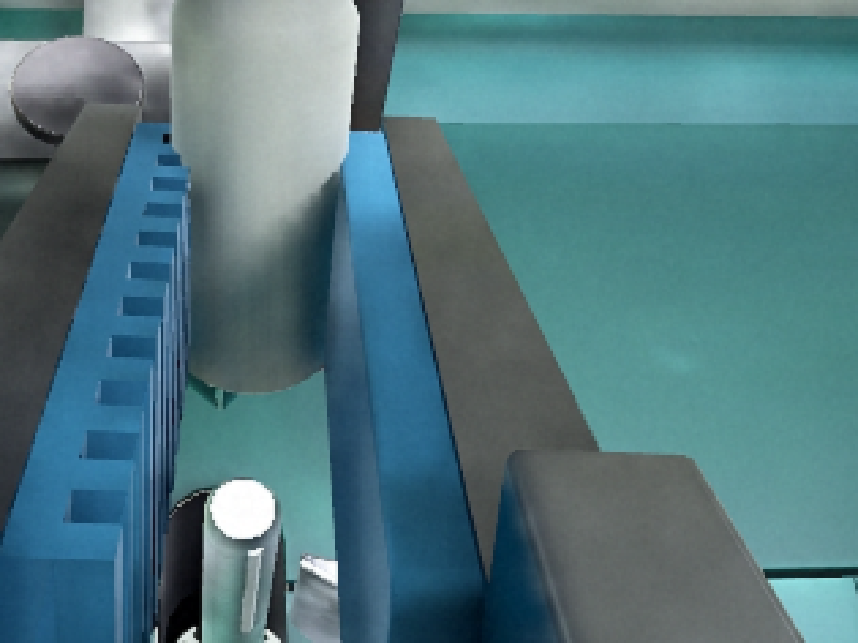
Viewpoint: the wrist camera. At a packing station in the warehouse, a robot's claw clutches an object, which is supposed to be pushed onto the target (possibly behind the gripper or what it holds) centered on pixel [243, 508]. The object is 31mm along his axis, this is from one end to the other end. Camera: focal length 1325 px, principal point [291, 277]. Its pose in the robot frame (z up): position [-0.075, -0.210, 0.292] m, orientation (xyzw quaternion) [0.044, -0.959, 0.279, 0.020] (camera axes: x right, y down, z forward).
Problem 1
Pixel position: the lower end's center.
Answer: [251, 344]
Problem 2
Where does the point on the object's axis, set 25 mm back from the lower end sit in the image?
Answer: [264, 22]
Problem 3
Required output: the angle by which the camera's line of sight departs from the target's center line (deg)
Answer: 23 deg
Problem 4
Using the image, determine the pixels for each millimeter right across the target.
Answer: 10.6
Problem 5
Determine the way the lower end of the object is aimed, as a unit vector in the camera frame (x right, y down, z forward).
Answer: [-0.05, 0.78, 0.62]
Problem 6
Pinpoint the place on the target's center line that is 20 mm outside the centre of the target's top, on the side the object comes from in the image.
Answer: [251, 413]
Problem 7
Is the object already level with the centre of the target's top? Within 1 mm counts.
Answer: no
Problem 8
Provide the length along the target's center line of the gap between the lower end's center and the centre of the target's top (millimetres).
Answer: 36 mm
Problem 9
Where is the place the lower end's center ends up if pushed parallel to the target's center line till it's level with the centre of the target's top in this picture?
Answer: [236, 536]
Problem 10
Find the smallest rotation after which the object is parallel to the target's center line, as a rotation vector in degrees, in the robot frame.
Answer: [-19, -2, 0]
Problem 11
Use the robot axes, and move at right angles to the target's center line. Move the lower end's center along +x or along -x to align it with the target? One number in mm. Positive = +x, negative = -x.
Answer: 0
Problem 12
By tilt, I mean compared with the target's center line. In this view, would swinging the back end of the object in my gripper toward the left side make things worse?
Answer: Yes
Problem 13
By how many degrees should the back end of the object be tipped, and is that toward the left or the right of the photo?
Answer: 2°, toward the right.
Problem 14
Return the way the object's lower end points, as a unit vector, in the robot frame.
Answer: [-0.03, 0.32, -0.95]
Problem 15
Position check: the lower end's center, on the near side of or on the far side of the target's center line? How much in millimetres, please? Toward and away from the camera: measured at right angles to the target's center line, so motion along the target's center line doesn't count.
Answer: near side, 3 mm
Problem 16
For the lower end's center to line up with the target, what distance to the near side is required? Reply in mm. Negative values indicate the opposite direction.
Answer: -3
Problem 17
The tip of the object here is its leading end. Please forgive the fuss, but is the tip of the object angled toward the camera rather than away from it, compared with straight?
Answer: Yes
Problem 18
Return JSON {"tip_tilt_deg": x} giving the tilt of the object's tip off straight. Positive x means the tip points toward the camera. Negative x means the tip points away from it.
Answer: {"tip_tilt_deg": 19}
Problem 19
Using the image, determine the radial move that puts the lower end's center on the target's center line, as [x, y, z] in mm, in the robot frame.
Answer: [-0.4, -2.9, 0.0]
